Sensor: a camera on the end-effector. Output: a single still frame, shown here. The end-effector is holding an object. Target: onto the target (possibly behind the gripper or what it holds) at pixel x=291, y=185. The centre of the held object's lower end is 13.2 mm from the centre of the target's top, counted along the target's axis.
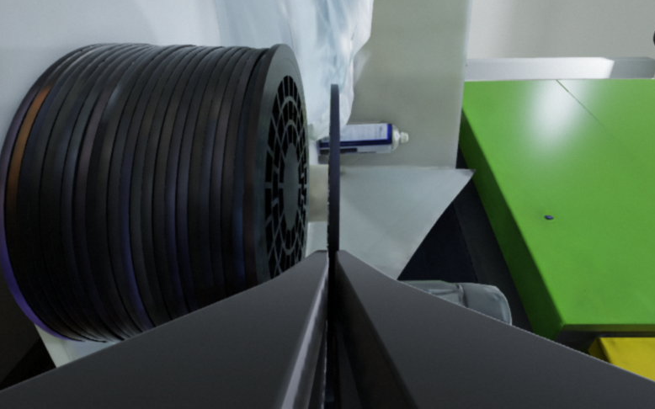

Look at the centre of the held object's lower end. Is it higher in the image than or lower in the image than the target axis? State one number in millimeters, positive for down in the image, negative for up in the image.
14.7

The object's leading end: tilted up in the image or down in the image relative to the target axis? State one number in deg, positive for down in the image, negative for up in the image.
-1

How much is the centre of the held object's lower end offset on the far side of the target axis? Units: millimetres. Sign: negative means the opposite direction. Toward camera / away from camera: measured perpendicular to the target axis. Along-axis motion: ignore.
-1.7

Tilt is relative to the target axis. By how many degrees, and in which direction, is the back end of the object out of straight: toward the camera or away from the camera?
5°, away from the camera
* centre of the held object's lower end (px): (327, 227)
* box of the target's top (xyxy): [253, 42, 309, 342]
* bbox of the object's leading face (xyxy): [324, 83, 330, 401]
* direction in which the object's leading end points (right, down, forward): [-1.00, -0.02, -0.06]
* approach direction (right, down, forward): [-1.00, 0.01, 0.02]
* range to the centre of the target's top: 13.8 cm
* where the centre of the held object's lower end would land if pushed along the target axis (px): (290, 227)
